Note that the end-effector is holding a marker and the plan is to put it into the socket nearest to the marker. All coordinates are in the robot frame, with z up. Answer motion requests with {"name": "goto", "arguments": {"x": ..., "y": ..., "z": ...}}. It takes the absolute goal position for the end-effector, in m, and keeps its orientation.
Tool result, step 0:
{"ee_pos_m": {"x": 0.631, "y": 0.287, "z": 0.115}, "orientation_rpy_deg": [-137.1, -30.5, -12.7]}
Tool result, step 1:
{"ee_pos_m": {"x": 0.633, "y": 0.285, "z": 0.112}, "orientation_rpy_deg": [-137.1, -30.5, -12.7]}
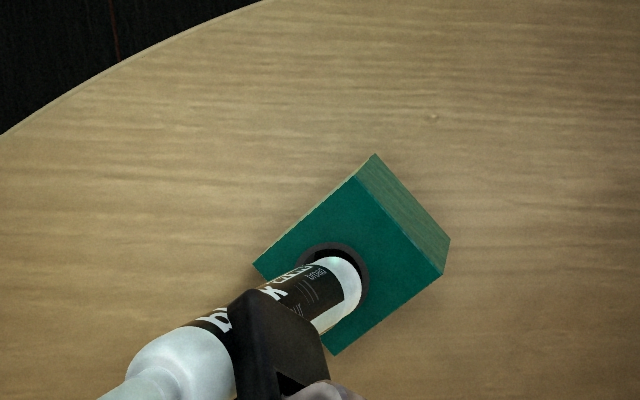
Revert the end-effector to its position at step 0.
{"name": "goto", "arguments": {"x": 0.631, "y": 0.287, "z": 0.115}}
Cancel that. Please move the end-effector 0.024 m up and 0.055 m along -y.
{"name": "goto", "arguments": {"x": 0.633, "y": 0.230, "z": 0.136}}
